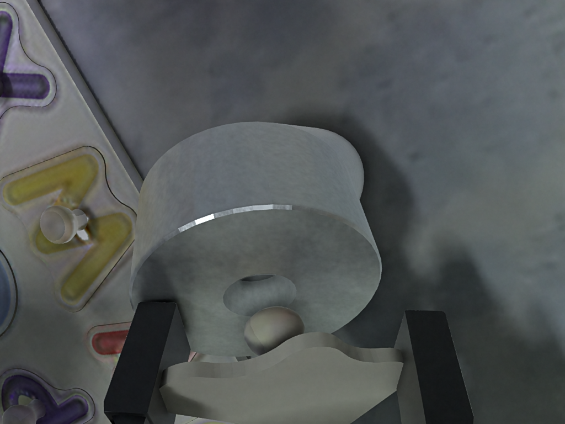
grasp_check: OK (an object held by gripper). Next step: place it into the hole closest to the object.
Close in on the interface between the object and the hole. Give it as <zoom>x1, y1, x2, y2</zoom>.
<zoom>160, 200, 380, 420</zoom>
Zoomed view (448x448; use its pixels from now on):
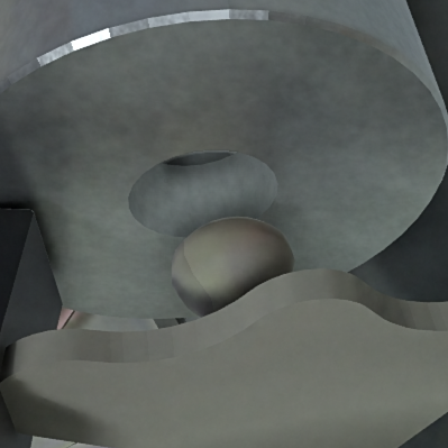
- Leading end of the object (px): (227,238)
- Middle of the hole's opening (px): (203,196)
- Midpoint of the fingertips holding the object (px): (264,302)
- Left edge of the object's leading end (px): (176,247)
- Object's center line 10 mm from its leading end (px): (242,324)
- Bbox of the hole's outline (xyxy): [128, 149, 278, 237]
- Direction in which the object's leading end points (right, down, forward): [-0.16, -0.65, 0.75]
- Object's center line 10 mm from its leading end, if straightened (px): (240,328)
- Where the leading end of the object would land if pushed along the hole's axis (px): (225,224)
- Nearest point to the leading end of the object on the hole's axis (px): (205,211)

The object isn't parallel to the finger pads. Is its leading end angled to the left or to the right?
Left

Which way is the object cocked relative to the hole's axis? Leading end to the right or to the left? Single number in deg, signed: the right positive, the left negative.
-1

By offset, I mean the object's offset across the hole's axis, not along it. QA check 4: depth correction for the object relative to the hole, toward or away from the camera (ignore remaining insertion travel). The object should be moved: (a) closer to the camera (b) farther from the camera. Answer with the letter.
a

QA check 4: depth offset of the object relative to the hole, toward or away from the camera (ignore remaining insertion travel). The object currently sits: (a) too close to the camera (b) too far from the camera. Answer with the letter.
b

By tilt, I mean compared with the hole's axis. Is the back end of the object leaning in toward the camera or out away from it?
toward

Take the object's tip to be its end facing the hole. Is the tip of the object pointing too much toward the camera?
No
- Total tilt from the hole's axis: 5 degrees
